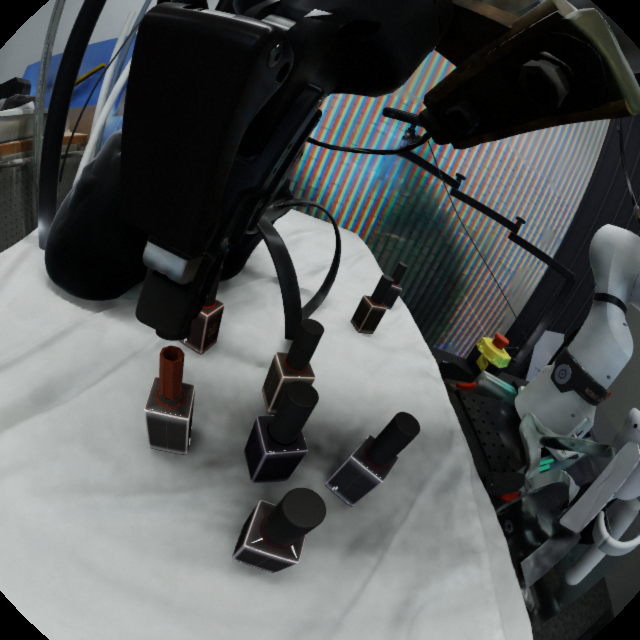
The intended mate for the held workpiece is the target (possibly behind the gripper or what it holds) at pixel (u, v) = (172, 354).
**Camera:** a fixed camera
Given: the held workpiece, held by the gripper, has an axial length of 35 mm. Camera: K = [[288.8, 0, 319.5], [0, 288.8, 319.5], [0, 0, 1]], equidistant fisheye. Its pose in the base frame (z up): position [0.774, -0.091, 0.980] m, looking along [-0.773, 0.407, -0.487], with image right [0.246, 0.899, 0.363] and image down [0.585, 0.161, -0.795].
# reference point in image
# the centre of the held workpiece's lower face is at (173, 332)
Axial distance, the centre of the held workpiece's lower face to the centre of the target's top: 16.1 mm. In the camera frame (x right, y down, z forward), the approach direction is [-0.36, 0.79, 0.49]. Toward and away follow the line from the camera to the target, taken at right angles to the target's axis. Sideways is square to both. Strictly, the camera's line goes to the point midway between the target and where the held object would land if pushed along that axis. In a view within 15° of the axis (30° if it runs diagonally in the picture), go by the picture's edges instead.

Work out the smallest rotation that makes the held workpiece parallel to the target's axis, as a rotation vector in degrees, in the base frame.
[-5, 12, 0]

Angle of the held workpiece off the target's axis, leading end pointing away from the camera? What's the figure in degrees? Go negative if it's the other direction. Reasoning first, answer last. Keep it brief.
Leading end at (173, 332)
10 mm back along its center line: (174, 311)
If it were straight, that would be at (175, 314)
The difference has a component of 2.8 px farther from the camera
At about 1.35 px/mm, that's 2.8 / 1.35 = 2.1 mm
Its top leans asin(2.1 / 10) = 12° that way, so its leading end points closer to the camera
Answer: -12

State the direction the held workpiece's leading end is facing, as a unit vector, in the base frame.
[0.20, 0.09, -0.98]

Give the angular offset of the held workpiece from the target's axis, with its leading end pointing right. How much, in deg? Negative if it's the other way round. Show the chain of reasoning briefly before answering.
Leading end at (173, 332)
10 mm back along its center line: (174, 311)
If it were straight, that would be at (175, 314)
The difference has a component of 1.5 px left
At about 2.23 px/mm, that's 1.5 / 2.23 = 0.7 mm
Its top leans asin(0.7 / 10) = 4° that way, so its leading end points right
Answer: 4

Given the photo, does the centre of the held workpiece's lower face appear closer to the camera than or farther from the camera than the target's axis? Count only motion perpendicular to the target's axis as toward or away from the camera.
closer

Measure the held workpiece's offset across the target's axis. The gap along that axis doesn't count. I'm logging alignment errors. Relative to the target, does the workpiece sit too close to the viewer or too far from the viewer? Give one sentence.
It sits too close to the viewer.

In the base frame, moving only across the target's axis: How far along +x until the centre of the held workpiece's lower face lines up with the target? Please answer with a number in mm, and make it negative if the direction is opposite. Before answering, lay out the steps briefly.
Move right ≈ 0.1 mm, along [-0.10, 1.00, 0.00]
Move farther from the camera ≈ 2.6 mm, along [-1.00, -0.10, 0.00]
x: 0.1 × -0.1 + 2.6 × -1.0 = -2.6 mm
Answer: -2.6

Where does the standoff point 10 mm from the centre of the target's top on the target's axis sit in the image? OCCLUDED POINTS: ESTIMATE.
(173, 338)

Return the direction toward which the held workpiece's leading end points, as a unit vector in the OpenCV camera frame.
[-0.22, 0.91, 0.35]

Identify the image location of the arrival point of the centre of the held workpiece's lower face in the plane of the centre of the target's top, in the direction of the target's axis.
(171, 357)
